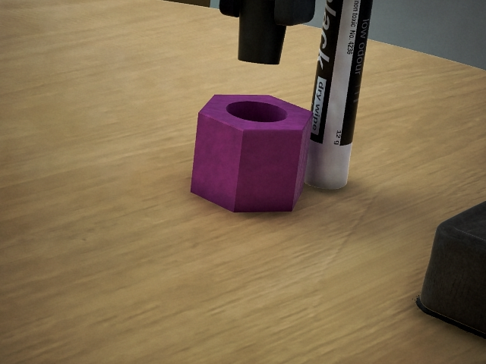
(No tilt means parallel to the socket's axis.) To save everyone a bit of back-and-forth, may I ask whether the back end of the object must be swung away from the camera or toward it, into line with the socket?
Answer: Toward

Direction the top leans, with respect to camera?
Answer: Away from the camera.

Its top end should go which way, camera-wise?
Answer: Toward the camera.

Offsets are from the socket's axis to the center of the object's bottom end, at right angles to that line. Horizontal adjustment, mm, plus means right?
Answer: 1.6 mm

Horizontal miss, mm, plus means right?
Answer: -1.6 mm
